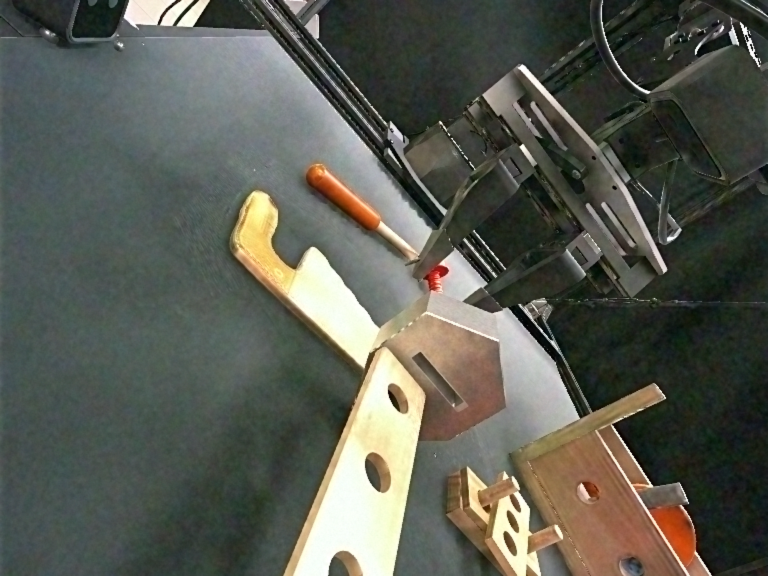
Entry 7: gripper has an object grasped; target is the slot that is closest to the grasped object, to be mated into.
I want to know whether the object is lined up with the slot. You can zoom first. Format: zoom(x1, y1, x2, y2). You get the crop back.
zoom(230, 166, 640, 576)
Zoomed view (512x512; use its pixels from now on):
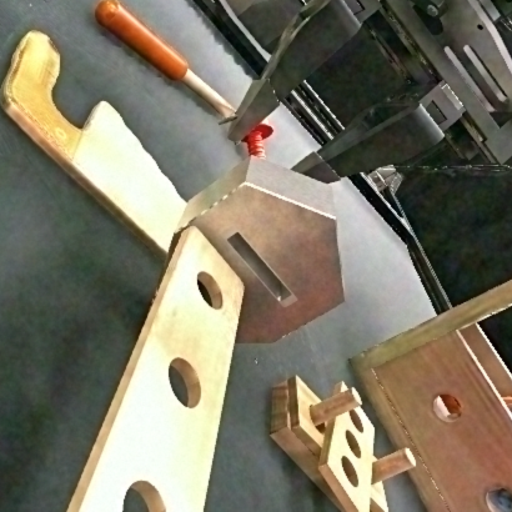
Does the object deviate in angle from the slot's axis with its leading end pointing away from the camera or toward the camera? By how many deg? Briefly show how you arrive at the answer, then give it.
If it were straight, the object would be seen about 31° from end-on
It's seen about 34° from end-on
Its tail end leans 34 - 31 = 3° away from the camera, so its leading end points toward the camera
Answer: toward, 3 degrees
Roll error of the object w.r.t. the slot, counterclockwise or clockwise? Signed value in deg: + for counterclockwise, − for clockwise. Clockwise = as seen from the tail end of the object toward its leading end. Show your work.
Across its leading end, its midline runs from [188, 226] to [239, 286]
Matched to the slot, that would run from [187, 227] to [240, 285]
So it's rolled about 2° clockwise
Answer: -2
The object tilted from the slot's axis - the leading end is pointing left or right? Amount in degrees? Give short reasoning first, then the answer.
Leading end at [214, 256]
50 mm back along its center line: [184, 362]
If it were straight, that would be at [186, 353]
The difference has a component of 1.1 px left
At about 3.84 px/mm, that's 1.1 / 3.84 = 0.3 mm
Its tail end leans asin(0.3 / 50) = 0° that way
Answer: 0 degrees
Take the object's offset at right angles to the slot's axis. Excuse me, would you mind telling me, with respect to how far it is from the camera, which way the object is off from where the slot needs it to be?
Too near the camera
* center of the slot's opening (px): [259, 267]
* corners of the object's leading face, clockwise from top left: [183, 229], [193, 223], [244, 283], [234, 289]
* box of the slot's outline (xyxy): [226, 231, 292, 301]
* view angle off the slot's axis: 31 degrees
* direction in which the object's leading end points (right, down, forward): [0.19, -0.38, 0.90]
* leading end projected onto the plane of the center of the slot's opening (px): [215, 253]
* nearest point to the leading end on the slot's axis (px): [259, 270]
